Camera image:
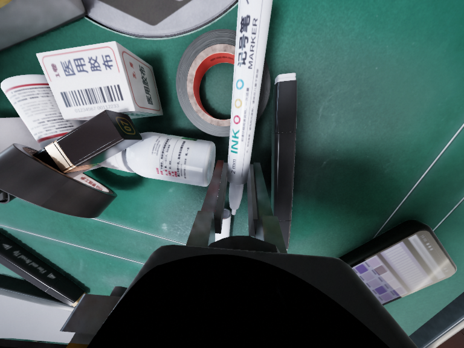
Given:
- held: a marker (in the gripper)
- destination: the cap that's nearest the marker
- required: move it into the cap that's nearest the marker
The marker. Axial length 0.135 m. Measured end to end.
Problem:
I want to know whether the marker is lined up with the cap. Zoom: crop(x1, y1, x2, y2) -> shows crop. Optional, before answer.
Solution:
crop(200, 170, 300, 270)
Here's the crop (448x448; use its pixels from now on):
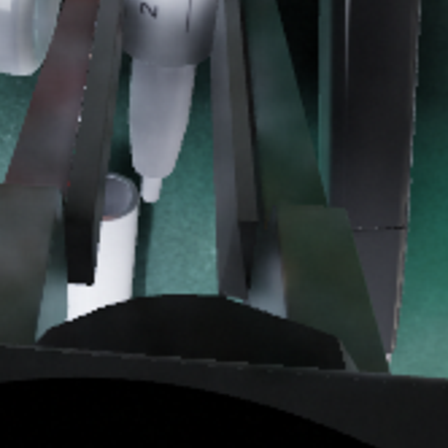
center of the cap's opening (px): [102, 194]
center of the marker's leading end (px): [149, 200]
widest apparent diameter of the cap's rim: 56 px
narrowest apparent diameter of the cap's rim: 39 px
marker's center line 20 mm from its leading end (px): [159, 108]
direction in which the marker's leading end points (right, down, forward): [-0.07, 0.89, 0.45]
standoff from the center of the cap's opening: 8.4 mm
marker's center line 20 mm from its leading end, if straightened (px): [157, 109]
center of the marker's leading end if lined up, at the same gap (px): [104, 161]
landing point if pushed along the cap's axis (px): [147, 234]
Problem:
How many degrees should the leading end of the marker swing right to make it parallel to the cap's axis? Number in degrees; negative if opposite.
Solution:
1
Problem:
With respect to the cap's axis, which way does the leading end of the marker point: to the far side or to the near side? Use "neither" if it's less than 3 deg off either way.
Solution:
neither
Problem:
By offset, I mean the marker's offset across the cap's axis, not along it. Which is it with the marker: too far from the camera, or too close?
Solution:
Too close to the camera, 10.0 mm.
